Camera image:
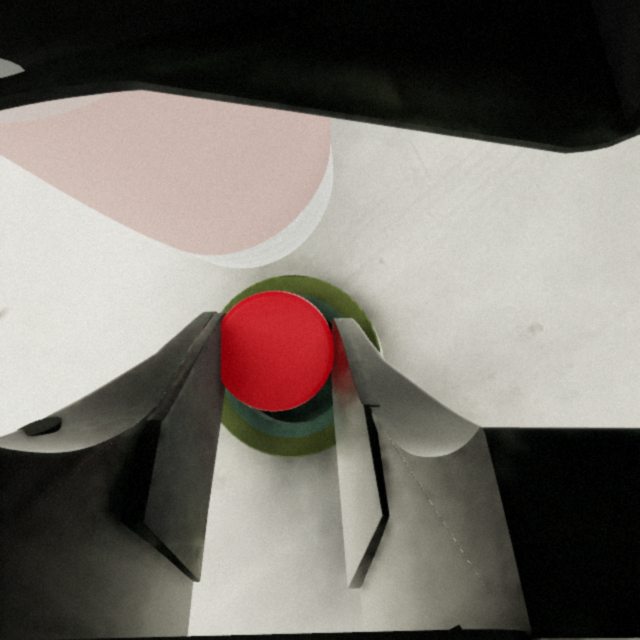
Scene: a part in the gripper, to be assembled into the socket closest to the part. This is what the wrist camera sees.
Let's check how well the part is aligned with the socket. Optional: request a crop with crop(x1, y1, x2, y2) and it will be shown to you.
crop(170, 210, 450, 490)
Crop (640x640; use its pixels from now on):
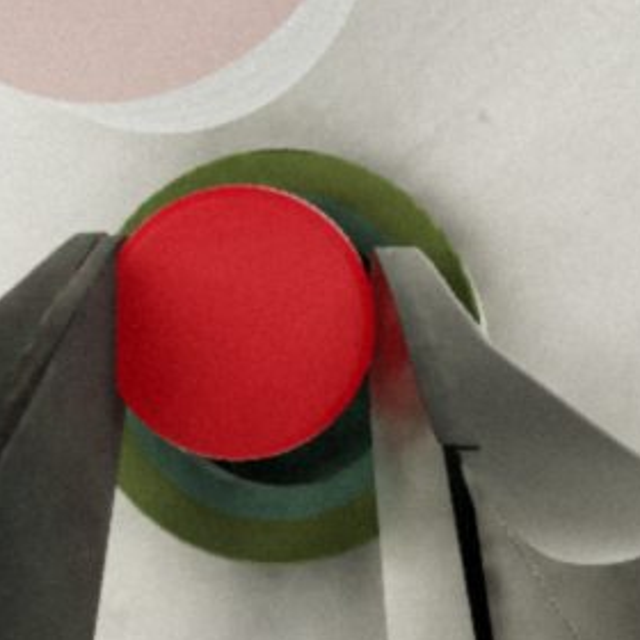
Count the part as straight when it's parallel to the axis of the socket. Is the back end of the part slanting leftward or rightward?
It slants rightward.
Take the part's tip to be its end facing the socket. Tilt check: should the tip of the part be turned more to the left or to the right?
right
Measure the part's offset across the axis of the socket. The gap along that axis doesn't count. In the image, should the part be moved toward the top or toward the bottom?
Bottom
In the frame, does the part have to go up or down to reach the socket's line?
It has to go down in the frame.
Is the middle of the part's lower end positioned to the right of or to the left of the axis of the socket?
left
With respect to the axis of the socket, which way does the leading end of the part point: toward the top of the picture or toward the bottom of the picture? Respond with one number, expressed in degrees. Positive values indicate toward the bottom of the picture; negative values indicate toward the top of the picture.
-8.4
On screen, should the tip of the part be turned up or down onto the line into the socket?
down
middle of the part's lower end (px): (242, 315)
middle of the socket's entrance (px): (273, 353)
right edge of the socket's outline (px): (406, 353)
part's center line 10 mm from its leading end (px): (237, 323)
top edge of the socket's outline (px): (274, 221)
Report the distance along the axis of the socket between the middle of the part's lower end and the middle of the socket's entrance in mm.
Unclear from nearly end-on: roughly 7 to 25 mm. A side view would settle it.
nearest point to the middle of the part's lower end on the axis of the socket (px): (252, 350)
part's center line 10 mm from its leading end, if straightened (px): (221, 310)
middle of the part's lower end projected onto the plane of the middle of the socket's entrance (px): (263, 321)
